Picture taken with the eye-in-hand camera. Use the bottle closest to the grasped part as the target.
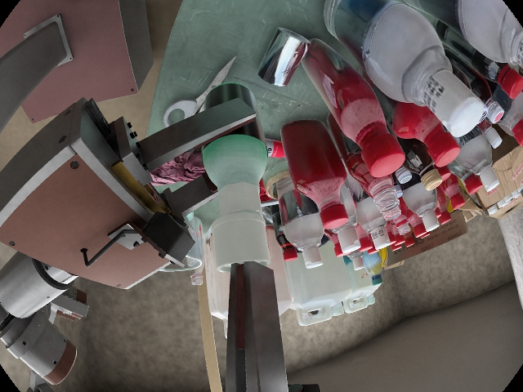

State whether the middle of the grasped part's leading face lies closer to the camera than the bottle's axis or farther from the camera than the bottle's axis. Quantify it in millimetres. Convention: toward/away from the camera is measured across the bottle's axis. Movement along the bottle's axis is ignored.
0.1 mm closer
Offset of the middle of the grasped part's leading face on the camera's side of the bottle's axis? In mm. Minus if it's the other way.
+0.1
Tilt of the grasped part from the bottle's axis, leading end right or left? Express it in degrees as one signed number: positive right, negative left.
0
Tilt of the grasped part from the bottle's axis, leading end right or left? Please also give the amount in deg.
0°
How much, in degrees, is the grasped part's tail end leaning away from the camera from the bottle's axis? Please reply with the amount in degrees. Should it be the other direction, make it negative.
0
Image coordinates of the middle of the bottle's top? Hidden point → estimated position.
(242, 218)
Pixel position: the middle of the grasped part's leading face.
(237, 223)
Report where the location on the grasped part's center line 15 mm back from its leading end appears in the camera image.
(241, 247)
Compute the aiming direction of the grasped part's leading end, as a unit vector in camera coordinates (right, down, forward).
[-0.16, -0.85, 0.50]
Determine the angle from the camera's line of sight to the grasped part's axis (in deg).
66
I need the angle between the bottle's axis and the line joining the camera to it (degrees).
65
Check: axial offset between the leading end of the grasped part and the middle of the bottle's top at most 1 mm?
no
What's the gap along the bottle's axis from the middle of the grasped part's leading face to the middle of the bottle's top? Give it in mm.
2.9 mm
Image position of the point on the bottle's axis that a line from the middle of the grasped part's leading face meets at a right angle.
(242, 222)
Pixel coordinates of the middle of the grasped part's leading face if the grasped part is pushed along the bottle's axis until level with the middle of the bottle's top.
(237, 218)
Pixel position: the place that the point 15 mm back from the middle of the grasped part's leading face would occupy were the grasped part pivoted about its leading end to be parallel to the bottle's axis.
(240, 247)
